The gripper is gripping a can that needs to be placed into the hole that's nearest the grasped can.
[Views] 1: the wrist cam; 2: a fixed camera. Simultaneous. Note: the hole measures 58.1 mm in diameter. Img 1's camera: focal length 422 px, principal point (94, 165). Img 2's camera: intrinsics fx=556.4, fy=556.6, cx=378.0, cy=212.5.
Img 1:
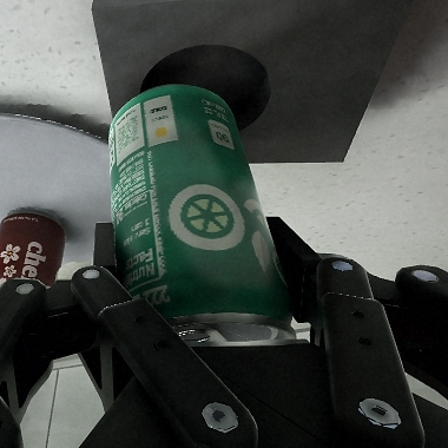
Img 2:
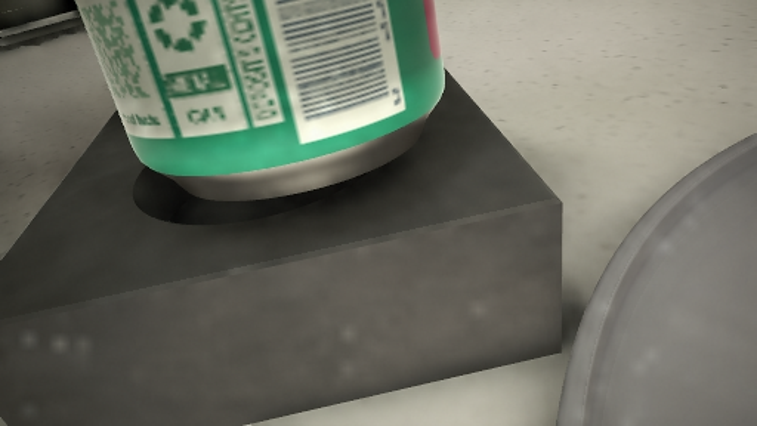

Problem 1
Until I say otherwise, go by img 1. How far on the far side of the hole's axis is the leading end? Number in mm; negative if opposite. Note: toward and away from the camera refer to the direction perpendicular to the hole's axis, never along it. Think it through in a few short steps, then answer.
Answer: Img 1: leading end at (168, 121), hole at (202, 98)
Img 2: leading end at (304, 151), hole at (266, 151)
Let g be the gap along the axis, d the offset away from img 1's camera, and s the offset to the right in img 1
s ≈ -15.9 mm
In img 1 it looks 9.4 mm out along the axis: 0.67 g + 0.74 d + 0.04 s = 9.4
In img 2 it looks -1.9 mm out along the axis: 0.92 g - 0.05 d + 0.38 s = -1.9
Solving: g = 5.0 mm, d = 9.0 mm
Answer: 9.0
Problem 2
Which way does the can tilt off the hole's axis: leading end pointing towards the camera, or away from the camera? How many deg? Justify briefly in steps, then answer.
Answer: Leading end at (168, 121)
50 mm back along its center line: (182, 208)
If it were straight, that would be at (167, 210)
The difference has a component of 0.7 px towards the camera
At about 1.37 px/mm, that's 0.7 / 1.37 = 0.5 mm
Its rear end leans asin(0.5 / 50) = 1° that way, so its leading end points away from the camera
Answer: away, 1°
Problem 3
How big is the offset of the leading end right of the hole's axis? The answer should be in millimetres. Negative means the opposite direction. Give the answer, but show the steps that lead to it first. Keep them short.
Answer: Leading end at (168, 121), hole at (202, 98)
Gap along the axis ≈ 5.0 mm
Pushed straight in, it lands at (168, 114)
Its miss has a component of 34.6 px left
Scale that way ≈ 2.17 px/mm
Offset = 34.6 / 2.17 = 15.9 mm
Answer: -15.9
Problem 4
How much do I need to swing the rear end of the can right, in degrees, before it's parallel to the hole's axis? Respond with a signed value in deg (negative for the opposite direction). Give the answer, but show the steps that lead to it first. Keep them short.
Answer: Leading end at (168, 121)
50 mm back along its center line: (182, 208)
If it were straight, that would be at (167, 210)
The difference has a component of 15.9 px right
At about 2.54 px/mm, that's 15.9 / 2.54 = 6.3 mm
Its rear end leans asin(6.3 / 50) = 7° that way, so its leading end points left
Answer: -7
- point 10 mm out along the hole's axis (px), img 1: (203, 113)
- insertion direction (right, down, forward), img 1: [0.12, -0.78, 0.62]
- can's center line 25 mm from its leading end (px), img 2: (269, 17)
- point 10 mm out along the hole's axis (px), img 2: (253, 109)
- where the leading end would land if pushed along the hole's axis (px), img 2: (309, 174)
